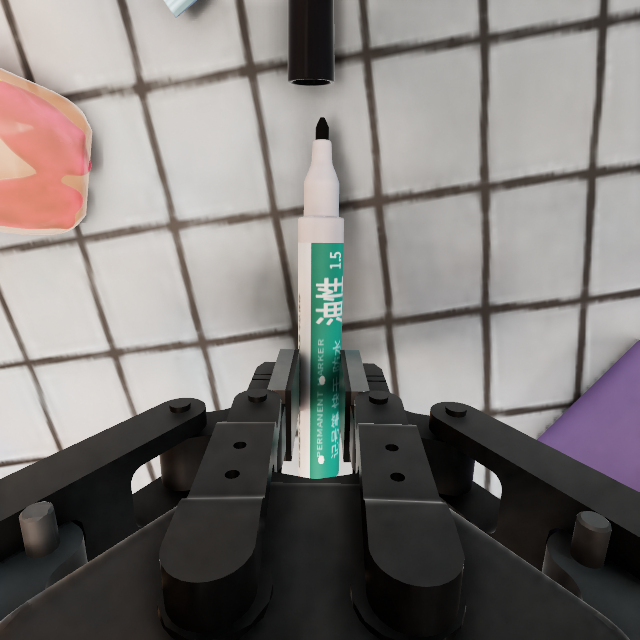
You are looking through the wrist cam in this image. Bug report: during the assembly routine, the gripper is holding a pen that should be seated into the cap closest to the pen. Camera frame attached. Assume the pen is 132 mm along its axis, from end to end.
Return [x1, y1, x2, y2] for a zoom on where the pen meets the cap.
[230, 0, 420, 190]
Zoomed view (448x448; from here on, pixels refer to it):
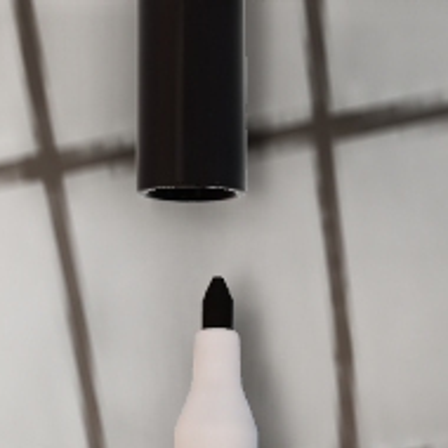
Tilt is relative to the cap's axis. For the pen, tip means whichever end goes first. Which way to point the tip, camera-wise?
Toward the camera.
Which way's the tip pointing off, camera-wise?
Away from the camera.
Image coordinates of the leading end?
[217, 277]
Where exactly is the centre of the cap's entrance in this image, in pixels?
[191, 194]
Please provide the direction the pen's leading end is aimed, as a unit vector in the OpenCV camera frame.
[0.01, -0.99, -0.17]
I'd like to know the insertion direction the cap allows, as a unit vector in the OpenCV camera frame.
[0.00, -0.94, -0.34]
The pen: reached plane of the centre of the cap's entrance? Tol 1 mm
no
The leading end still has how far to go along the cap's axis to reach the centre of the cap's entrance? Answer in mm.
10.7 mm
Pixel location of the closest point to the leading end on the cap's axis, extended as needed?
[191, 280]
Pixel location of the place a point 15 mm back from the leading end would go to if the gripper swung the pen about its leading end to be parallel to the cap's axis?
[217, 394]
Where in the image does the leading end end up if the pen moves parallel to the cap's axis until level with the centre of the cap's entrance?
[218, 189]
